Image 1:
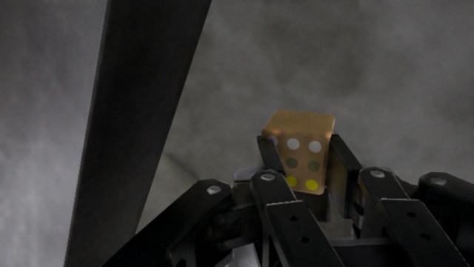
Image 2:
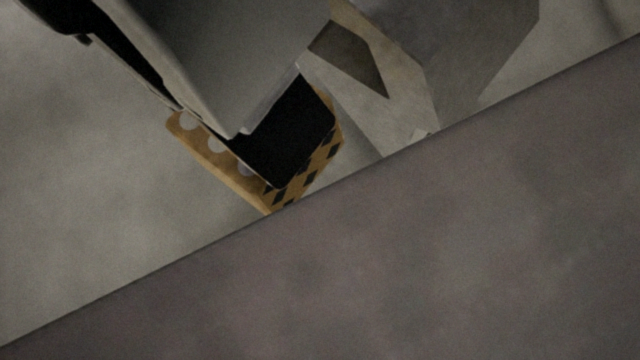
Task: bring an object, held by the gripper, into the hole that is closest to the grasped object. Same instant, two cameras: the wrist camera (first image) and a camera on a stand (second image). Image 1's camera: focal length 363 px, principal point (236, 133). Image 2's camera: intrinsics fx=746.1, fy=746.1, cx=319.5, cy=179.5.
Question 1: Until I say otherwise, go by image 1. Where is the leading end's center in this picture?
(296, 176)

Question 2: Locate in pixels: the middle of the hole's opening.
(298, 201)

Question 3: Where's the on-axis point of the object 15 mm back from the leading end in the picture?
(298, 148)

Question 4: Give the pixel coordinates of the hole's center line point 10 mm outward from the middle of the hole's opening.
(299, 184)

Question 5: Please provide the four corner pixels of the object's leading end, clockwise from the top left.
(274, 159), (329, 167), (322, 197), (259, 186)

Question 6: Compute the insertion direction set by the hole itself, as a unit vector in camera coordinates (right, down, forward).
[0.01, 0.93, 0.38]

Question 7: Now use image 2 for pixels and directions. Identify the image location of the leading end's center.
(297, 89)

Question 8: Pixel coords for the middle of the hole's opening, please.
(332, 44)

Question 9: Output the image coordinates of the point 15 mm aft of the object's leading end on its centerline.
(259, 134)

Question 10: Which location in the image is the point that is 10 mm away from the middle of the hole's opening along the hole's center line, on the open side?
(308, 74)

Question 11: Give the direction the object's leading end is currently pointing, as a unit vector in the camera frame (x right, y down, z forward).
[0.63, -0.76, 0.14]

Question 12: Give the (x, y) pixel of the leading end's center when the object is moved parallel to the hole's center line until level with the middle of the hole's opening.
(335, 43)

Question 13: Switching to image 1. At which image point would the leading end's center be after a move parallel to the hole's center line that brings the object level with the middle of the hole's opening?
(294, 203)

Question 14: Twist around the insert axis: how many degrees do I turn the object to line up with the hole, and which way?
8°, counterclockwise

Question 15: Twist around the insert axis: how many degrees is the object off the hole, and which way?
8°, clockwise

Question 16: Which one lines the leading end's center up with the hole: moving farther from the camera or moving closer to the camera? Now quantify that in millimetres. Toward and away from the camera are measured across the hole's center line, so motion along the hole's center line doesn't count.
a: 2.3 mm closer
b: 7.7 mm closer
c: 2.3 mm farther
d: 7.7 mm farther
c

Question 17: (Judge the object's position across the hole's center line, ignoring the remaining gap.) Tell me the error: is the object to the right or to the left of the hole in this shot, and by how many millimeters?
To the left, 1.8 millimeters

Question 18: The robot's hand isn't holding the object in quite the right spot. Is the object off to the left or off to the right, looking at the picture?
It's off to the left.

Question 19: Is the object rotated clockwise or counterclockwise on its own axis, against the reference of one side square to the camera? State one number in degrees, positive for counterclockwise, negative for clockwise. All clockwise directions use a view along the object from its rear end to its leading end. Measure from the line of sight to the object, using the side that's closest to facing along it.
-9

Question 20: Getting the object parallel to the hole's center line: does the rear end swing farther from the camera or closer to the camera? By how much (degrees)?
1 degree farther

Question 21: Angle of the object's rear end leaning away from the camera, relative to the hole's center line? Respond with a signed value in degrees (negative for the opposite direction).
-1

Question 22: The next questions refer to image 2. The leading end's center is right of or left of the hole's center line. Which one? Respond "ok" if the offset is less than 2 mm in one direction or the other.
ok
